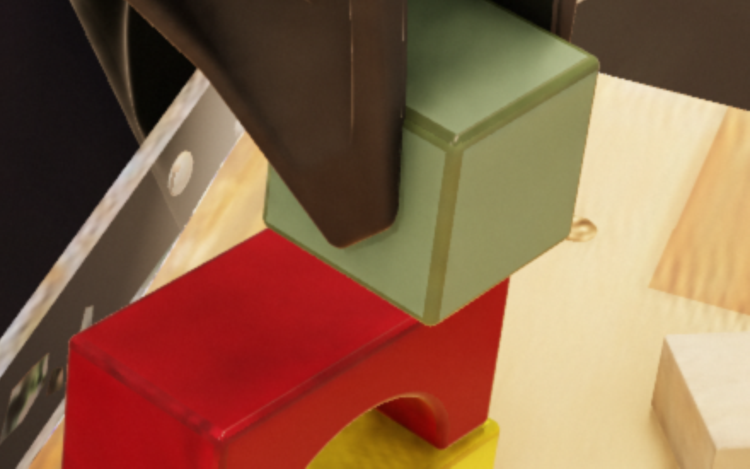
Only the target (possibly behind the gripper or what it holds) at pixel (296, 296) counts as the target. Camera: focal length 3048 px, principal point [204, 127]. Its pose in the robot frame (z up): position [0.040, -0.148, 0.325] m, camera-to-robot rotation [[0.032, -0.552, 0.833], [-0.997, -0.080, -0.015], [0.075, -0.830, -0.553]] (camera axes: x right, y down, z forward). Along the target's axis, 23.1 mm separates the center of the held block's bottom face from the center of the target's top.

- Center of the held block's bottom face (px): [415, 233]
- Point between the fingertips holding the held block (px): [454, 181]
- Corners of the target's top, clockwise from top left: [64, 335], [361, 169], [517, 259], [222, 441]
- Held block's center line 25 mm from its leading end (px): [438, 74]
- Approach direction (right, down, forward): [-0.08, 0.83, 0.55]
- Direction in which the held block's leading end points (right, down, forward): [-0.07, 0.82, 0.57]
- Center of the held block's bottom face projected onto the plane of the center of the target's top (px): [396, 373]
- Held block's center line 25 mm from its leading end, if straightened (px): [438, 71]

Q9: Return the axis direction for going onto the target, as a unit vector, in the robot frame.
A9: [0.00, 0.00, -1.00]

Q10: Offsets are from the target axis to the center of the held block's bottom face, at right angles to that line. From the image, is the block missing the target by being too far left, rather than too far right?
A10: No

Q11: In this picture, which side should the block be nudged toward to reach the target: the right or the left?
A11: It should be nudged toward the left.

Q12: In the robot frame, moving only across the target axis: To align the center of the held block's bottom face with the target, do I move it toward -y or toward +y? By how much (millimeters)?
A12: +y, 13.5 mm

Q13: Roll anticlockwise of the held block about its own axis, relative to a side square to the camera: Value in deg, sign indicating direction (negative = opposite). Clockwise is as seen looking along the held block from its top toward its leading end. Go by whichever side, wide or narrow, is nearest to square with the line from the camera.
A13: -35.4

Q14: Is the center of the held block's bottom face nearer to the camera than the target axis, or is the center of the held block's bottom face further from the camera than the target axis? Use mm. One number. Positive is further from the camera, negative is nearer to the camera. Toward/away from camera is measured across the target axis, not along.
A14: -14.3

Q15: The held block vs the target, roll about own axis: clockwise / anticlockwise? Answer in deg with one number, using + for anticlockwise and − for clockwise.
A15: 0.4

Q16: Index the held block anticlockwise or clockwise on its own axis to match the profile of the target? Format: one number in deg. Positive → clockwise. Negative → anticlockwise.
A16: 0.4

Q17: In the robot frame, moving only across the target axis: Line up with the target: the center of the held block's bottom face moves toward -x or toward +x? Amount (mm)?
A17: +x, 15.5 mm
